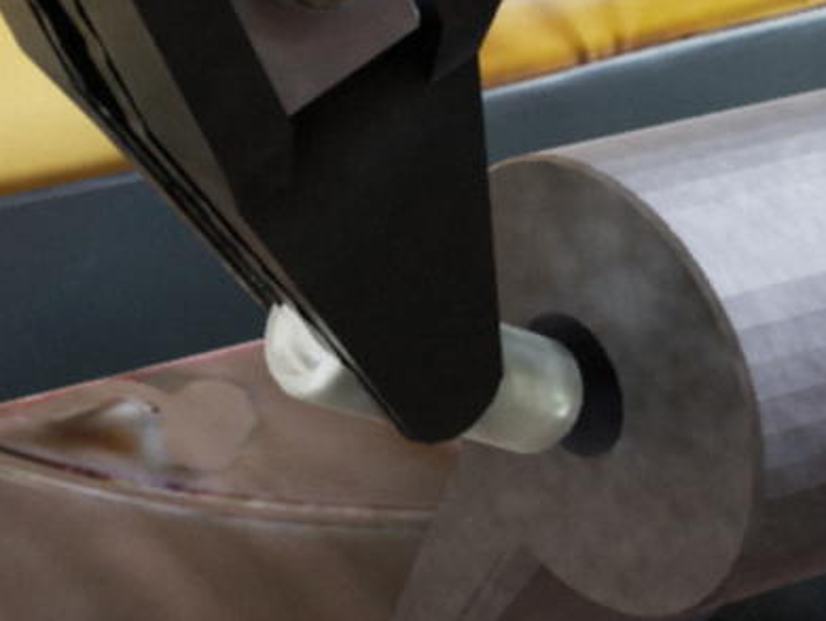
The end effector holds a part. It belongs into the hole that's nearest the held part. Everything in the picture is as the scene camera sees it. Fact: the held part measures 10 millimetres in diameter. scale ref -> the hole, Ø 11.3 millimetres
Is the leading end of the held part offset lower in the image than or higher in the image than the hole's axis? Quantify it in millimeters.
0.4 mm lower

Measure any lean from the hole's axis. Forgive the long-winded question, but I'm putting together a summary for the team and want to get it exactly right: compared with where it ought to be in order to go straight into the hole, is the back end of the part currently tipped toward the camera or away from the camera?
Toward

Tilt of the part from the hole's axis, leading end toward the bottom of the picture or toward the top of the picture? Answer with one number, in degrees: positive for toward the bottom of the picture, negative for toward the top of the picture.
23

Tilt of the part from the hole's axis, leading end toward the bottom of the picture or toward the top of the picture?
Down

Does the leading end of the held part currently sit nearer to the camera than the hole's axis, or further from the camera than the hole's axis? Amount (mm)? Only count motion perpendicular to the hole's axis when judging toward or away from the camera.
0.5 mm nearer
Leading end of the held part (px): (542, 397)
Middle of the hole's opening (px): (569, 384)
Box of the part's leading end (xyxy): [498, 340, 590, 455]
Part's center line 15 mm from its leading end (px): (386, 351)
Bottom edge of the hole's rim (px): (596, 458)
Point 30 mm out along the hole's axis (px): (215, 477)
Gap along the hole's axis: 2.9 mm
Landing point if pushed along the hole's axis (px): (575, 389)
